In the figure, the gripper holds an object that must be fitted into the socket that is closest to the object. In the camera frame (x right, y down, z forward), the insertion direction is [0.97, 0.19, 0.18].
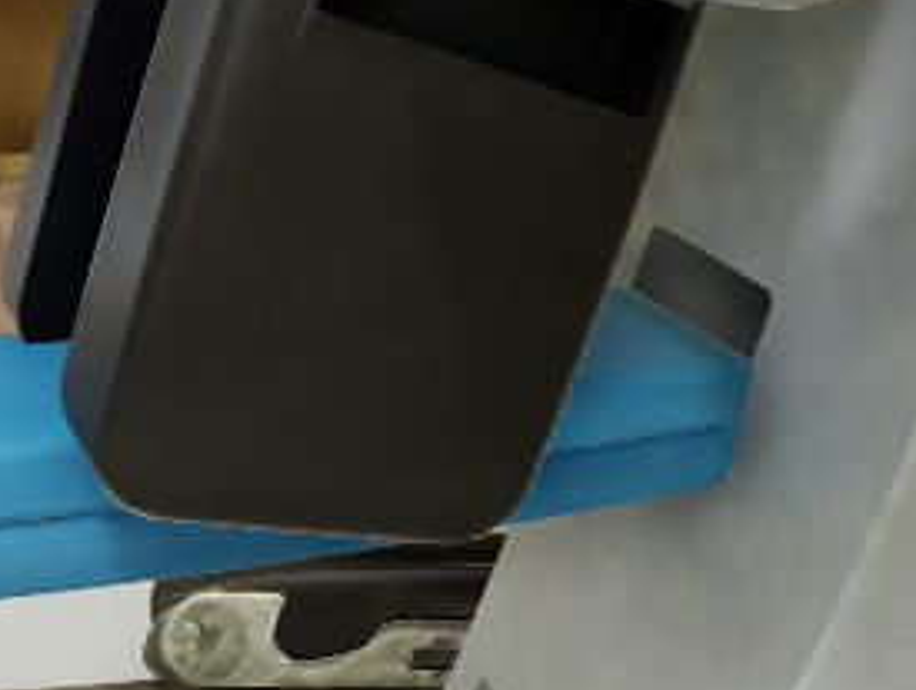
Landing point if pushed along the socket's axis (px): (706, 386)
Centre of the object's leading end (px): (676, 380)
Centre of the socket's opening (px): (682, 333)

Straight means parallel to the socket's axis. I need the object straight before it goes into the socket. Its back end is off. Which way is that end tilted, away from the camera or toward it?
Toward the camera.
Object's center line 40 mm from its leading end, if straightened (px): (24, 247)

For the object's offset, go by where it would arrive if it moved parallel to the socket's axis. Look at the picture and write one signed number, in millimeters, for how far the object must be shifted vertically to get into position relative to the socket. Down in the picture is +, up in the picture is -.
-3 mm
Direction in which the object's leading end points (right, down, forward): [0.96, -0.06, 0.28]
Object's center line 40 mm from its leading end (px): (22, 448)

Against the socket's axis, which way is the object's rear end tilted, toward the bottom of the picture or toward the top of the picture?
Down

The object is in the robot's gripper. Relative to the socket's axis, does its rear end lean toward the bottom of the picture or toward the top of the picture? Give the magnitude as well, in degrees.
Down, 14°
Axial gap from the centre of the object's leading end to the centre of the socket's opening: 2 mm

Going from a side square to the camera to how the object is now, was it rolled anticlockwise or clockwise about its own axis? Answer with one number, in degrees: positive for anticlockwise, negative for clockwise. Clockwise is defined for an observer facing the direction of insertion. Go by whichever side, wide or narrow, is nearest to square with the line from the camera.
-28
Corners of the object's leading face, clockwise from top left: (626, 280), (761, 360), (729, 489), (604, 397)

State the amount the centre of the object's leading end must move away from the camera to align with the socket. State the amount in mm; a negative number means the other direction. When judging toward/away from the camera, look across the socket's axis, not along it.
4

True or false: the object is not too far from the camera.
True
